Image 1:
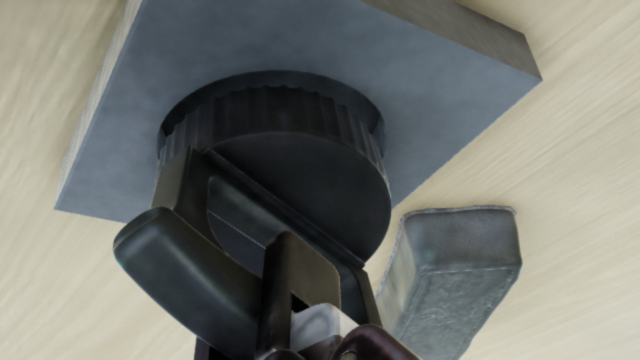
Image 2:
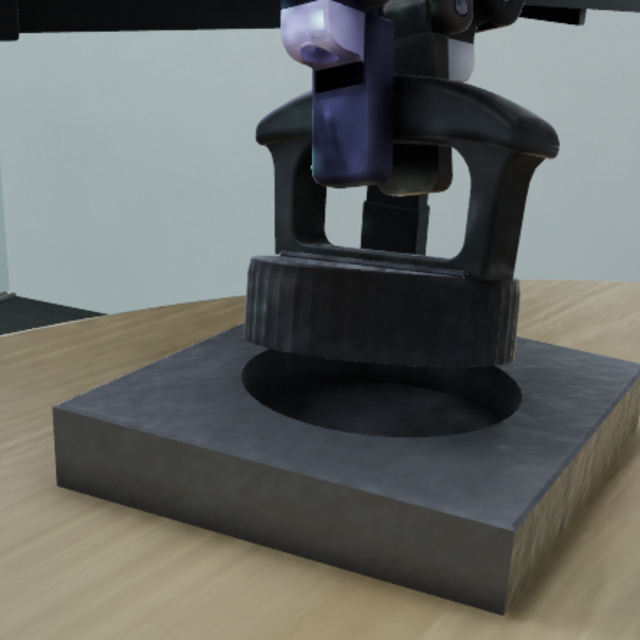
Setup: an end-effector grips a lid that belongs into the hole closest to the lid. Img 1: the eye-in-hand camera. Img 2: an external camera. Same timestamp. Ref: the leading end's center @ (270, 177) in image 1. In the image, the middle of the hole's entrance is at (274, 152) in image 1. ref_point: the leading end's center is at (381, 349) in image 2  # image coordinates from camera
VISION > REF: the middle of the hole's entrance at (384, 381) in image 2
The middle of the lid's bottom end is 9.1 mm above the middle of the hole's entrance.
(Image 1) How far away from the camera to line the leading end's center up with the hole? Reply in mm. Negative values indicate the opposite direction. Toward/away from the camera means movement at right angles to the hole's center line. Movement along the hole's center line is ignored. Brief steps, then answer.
Image 1: leading end at (270, 177), hole at (274, 152)
Image 2: leading end at (381, 349), hole at (384, 381)
Let g be the gap along the axis, d the offset away from image 1's camera, and s the offset to the right in image 1
s ≈ -1.5 mm
In image 1 it looks 7.8 mm out along the axis: 0.79 g + 0.61 d = 7.8
In image 2 it looks 8.2 mm out along the axis: 0.94 g - 0.35 d + 0.03 s = 8.2
Solving: g = 9.1 mm, d = 1.0 mm
=> -1.0
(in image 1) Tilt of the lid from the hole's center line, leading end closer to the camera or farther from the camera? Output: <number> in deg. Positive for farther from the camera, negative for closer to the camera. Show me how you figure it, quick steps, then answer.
If it were straight, the lid would be seen about 54° from end-on
It's seen about 42° from end-on
Its back end leans 54 - 42 = 12° closer to the camera, so its leading end points farther from the camera
=> 12
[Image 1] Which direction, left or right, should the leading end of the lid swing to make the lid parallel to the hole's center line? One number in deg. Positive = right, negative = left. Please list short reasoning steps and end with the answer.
Leading end at (270, 177)
20 mm back along its center line: (274, 223)
If it were straight, that would be at (274, 232)
The difference has a component of 0.6 px right
At about 3.46 px/mm, that's 0.6 / 3.46 = 0.2 mm
Its back end leans asin(0.2 / 20) = 1° that way, so its leading end points left
=> 1
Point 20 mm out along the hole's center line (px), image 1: (277, 204)
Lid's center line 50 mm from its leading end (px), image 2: (393, 148)
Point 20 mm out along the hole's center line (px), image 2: (389, 307)
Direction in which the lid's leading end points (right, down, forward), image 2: [-0.09, 0.98, 0.20]
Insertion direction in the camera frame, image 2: [-0.12, 0.90, 0.41]
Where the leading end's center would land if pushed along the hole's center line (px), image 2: (378, 382)
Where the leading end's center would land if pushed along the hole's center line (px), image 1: (269, 154)
